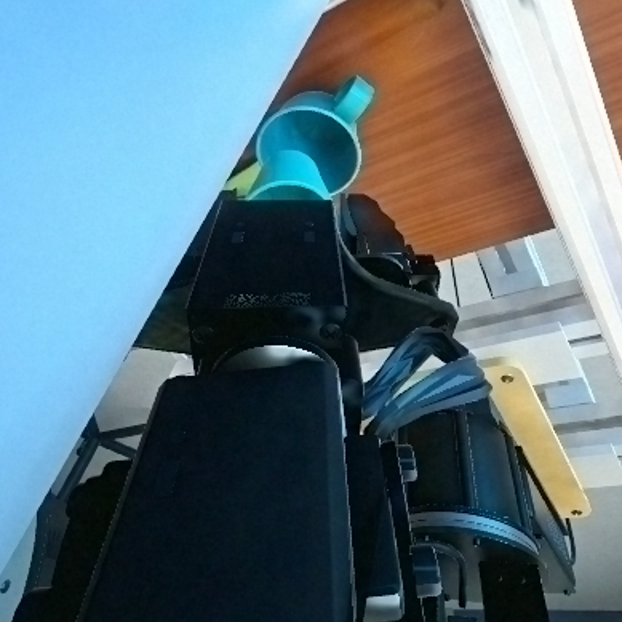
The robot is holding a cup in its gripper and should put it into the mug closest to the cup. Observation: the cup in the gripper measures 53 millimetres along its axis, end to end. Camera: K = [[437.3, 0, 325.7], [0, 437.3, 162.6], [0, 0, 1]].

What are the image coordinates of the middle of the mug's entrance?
(307, 155)

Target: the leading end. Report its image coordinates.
(289, 176)

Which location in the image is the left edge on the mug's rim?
(260, 139)

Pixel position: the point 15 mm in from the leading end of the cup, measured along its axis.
(289, 189)

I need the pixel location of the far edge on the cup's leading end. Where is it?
(281, 202)

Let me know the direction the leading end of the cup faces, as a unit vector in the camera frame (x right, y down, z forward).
[-0.07, -0.37, 0.93]

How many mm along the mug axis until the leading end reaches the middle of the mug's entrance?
20.4 mm

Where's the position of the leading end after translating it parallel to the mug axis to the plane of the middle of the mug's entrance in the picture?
(297, 156)

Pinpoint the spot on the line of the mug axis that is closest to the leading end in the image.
(300, 176)

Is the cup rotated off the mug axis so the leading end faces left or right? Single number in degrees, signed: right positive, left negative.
-7

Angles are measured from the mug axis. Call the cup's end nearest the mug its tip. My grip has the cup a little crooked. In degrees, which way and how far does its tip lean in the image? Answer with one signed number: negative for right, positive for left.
7°

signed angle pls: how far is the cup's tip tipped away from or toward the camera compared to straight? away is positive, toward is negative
+13°

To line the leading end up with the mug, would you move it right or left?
right

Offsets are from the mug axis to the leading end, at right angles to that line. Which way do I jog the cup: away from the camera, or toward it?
toward

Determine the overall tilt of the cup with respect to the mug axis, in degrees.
15
